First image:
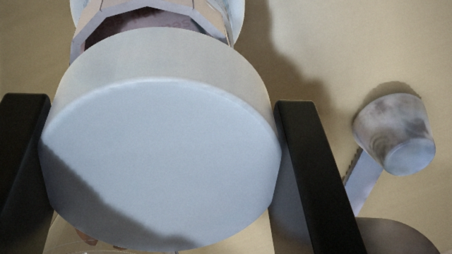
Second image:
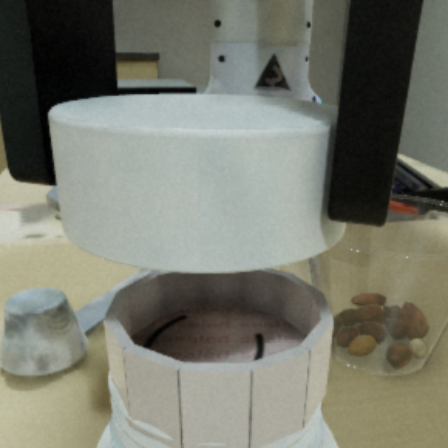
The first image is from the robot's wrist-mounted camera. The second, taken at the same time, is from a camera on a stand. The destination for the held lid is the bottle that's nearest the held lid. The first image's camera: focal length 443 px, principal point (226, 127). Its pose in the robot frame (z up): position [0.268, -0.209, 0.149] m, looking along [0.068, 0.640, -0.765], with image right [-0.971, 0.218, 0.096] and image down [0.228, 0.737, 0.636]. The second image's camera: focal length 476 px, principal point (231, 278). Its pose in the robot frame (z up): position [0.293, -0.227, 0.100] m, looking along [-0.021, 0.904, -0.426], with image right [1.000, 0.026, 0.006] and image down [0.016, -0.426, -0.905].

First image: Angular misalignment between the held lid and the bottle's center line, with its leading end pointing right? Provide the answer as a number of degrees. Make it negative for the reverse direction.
1.1

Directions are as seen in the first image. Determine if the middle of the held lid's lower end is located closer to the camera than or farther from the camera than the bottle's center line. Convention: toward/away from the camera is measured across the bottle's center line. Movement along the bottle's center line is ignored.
Farther
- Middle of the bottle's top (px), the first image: (153, 76)
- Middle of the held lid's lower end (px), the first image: (165, 122)
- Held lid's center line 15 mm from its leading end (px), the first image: (163, 174)
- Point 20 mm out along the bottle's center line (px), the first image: (150, 132)
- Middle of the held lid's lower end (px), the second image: (205, 216)
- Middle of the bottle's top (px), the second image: (219, 304)
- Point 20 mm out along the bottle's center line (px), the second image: (219, 189)
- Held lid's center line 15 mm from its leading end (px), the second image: (205, 119)
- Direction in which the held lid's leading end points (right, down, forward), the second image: [-0.02, 0.90, 0.43]
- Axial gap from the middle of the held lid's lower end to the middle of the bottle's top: 14.9 mm
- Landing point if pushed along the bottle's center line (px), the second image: (207, 297)
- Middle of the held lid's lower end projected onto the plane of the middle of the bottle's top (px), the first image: (166, 82)

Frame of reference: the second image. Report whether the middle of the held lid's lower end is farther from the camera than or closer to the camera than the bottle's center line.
Farther

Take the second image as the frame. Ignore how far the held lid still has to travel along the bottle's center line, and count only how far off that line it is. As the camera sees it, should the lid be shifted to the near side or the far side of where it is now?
the near side
